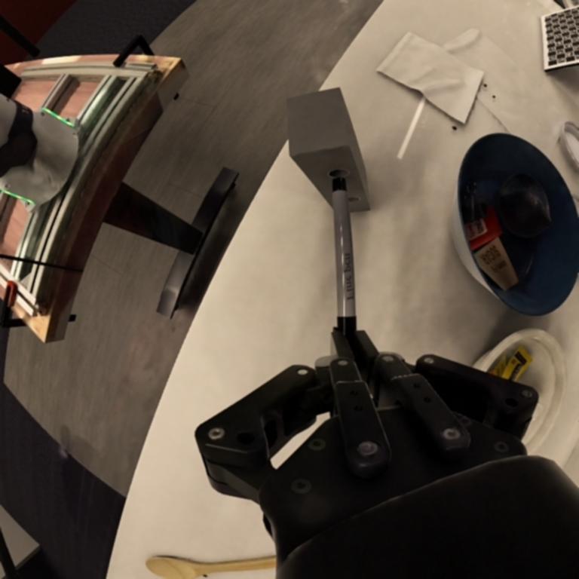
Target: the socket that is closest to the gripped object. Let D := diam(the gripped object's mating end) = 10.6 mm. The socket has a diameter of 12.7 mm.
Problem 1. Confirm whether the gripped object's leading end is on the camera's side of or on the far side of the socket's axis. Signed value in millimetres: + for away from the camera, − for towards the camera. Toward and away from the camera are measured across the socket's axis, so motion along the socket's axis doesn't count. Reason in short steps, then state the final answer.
Leading end at (338, 179), socket at (338, 173)
Gap along the axis ≈ 3.2 mm
Pushed straight in, it lands at (338, 174)
Its miss has a component of 1.4 px away from the camera
Scale that way ≈ 0.62 px/mm
Offset = 1.4 / 0.62 = 2.3 mm
So: +2.3
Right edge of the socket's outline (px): (348, 172)
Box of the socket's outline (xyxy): [328, 169, 348, 177]
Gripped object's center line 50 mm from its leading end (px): (344, 256)
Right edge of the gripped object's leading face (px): (345, 179)
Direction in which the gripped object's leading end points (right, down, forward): [-0.03, -1.00, 0.03]
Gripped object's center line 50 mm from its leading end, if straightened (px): (345, 256)
